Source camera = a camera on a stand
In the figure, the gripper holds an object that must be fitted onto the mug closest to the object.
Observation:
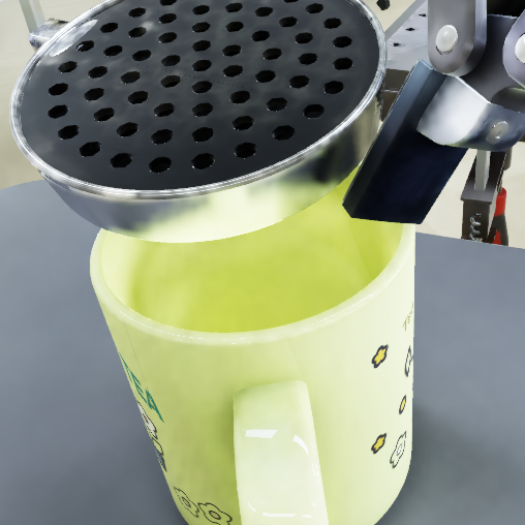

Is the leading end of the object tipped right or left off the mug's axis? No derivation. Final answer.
right

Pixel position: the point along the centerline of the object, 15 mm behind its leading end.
(203, 70)

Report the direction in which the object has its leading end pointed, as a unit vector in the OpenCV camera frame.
[0.09, 0.67, 0.74]

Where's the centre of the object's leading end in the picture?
(217, 118)

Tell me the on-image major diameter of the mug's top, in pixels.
329 px

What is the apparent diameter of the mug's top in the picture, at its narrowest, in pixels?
191 px

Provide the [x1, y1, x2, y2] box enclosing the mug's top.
[88, 144, 414, 343]

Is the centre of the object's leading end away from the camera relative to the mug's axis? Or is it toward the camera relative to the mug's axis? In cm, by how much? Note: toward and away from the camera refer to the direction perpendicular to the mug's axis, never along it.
away, 1.34 cm

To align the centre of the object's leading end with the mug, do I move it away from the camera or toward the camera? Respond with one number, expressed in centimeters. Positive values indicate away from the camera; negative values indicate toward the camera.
-1.34

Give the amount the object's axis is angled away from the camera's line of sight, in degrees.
53°

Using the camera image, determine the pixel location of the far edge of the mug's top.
(239, 147)

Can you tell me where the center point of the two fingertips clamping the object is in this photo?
(280, 150)

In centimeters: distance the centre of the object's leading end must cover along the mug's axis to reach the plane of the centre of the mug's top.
2.57 cm

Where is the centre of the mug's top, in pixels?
(254, 224)

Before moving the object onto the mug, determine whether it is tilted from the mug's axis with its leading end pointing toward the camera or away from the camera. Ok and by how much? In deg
away, 11°

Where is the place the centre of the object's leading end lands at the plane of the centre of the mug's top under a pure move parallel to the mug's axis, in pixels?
(232, 200)
